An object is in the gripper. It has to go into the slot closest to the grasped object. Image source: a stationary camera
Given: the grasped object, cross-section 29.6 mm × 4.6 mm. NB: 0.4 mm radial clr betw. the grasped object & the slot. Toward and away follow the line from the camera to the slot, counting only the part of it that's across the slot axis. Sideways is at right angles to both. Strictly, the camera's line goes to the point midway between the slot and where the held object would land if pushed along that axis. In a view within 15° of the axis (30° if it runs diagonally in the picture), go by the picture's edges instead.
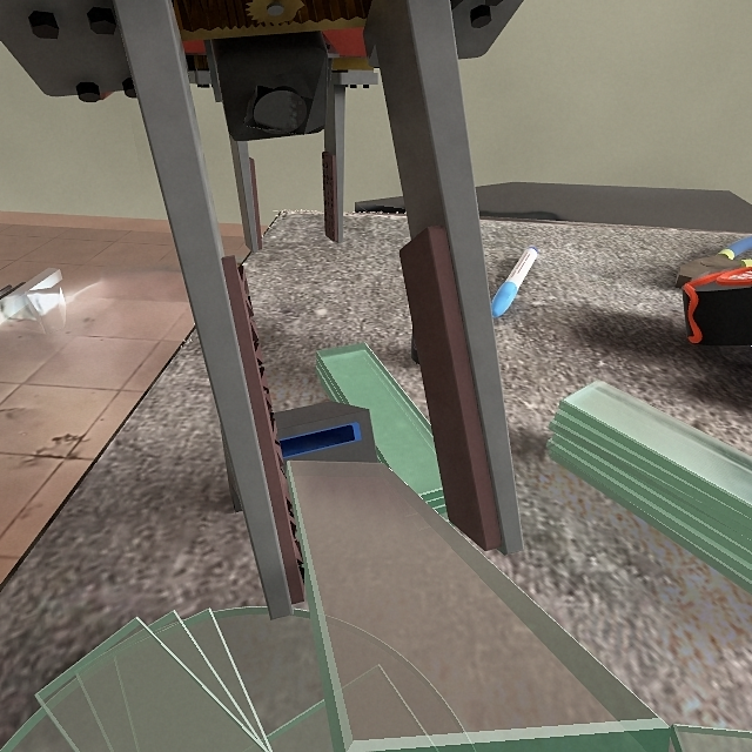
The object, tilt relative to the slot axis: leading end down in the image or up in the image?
Up
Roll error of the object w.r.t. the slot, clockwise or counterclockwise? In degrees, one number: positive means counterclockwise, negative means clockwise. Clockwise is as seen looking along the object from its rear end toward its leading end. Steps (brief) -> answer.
Across its leading end, its midline runs from (286, 467) to (384, 470)
Matched to the slot, that would run from (287, 479) to (384, 458)
So it's rolled about 14° clockwise
Final answer: -14
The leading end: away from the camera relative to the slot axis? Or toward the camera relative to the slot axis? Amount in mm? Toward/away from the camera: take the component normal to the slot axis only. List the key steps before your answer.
Leading end at (336, 468), slot at (311, 442)
Gap along the axis ≈ 21.1 mm
Pushed straight in, it lands at (318, 457)
Its miss has a component of 14.3 px away from the camera
Scale that way ≈ 2.87 px/mm
Offset = 14.3 / 2.87 = 5.0 mm
Final answer: Away, 5.0 mm
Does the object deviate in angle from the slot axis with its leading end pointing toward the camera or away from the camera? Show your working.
Leading end at (336, 468)
50 mm back along its center line: (366, 517)
If it were straight, that would be at (403, 509)
The difference has a component of 27.2 px toward the camera
At about 4.26 px/mm, that's 27.2 / 4.26 = 6.4 mm
Its rear end leans asin(6.4 / 50) = 7° that way, so its leading end points away from the camera
Final answer: Away
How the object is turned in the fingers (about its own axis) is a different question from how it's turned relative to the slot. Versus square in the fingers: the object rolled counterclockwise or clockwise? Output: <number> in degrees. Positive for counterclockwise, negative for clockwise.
-15
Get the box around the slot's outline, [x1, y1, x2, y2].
[264, 424, 355, 461]
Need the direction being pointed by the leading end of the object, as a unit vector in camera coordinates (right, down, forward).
[-0.20, -0.04, 0.98]
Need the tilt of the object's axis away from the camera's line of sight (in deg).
14°
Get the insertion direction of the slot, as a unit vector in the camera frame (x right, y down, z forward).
[-0.35, -0.02, 0.94]
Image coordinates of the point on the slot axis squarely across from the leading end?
(328, 451)
